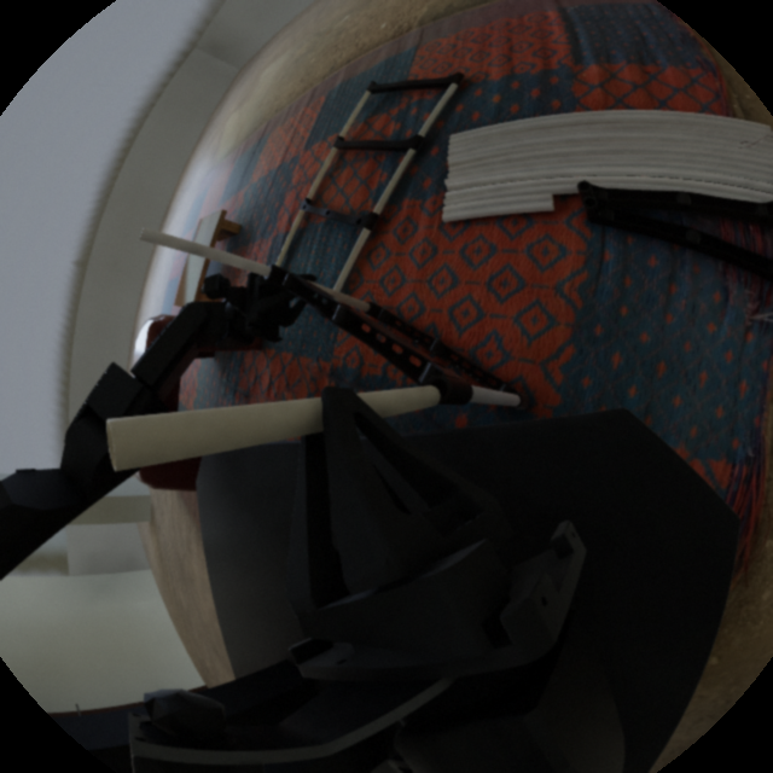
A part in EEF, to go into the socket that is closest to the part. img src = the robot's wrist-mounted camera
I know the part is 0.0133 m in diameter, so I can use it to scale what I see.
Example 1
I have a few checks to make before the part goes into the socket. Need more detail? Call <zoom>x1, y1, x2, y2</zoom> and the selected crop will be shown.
<zoom>360, 350, 490, 480</zoom>
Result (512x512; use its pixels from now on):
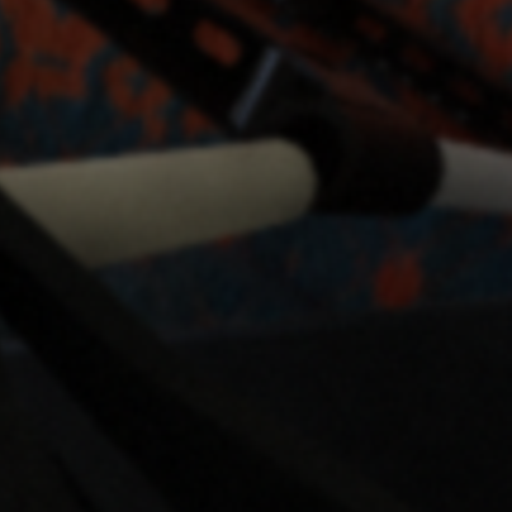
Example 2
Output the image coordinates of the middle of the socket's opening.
(307, 154)
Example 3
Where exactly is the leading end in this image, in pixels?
(278, 181)
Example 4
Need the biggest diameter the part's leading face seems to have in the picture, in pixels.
82
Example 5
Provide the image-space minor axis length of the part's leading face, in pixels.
72
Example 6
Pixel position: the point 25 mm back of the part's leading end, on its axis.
(203, 194)
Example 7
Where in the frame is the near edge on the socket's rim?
(343, 158)
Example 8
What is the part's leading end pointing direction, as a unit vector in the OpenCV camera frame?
[0.55, -0.05, 0.83]
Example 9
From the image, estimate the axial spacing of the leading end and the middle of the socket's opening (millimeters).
6
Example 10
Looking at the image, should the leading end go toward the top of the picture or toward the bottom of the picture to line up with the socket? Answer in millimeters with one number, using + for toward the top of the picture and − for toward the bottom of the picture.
5
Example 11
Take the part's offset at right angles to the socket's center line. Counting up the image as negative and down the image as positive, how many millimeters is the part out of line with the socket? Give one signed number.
+5 mm
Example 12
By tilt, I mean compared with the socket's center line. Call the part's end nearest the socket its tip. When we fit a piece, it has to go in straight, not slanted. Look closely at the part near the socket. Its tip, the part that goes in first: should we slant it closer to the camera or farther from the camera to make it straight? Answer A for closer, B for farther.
A
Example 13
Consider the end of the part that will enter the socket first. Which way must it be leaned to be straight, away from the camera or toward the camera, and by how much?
Toward the camera, 6°
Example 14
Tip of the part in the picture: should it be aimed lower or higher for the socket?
lower
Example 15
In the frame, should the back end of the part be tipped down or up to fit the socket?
up
